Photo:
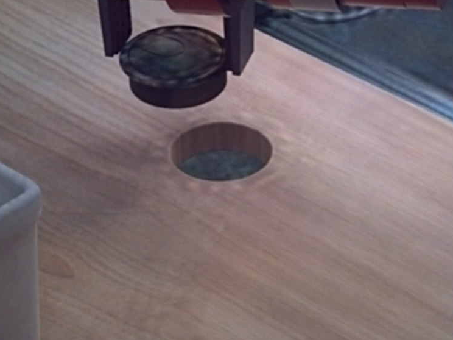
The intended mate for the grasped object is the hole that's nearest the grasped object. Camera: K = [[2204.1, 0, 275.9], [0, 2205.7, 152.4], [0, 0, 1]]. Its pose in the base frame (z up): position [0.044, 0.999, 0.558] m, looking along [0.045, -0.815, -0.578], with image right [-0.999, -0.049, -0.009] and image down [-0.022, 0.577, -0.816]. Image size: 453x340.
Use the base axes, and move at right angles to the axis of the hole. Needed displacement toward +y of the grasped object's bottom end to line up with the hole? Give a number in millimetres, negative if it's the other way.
+6.1
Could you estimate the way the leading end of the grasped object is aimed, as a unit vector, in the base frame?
[-0.01, 0.00, -1.00]
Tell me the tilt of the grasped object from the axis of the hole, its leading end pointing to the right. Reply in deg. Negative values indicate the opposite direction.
+1
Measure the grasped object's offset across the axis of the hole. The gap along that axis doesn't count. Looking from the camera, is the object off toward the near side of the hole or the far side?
Far side
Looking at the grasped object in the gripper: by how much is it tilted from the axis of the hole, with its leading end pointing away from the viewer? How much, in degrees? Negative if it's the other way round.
0
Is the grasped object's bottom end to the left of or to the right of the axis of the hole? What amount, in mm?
Left, 17.6 mm
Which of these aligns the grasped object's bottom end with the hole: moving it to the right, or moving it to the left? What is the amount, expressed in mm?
Right, 17.6 mm
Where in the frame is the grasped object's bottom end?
[178, 82]
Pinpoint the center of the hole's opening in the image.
[221, 150]
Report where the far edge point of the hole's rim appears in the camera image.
[219, 121]
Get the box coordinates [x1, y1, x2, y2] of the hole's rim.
[170, 122, 271, 180]
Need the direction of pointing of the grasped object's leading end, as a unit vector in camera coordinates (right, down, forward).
[0.02, 0.82, 0.58]
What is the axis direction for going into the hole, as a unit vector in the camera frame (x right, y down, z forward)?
[0.01, 0.82, 0.58]
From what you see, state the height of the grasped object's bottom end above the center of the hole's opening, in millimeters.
31.7 mm
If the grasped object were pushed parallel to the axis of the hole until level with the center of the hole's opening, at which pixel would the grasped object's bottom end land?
[180, 141]
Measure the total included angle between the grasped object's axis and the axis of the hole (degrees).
1°
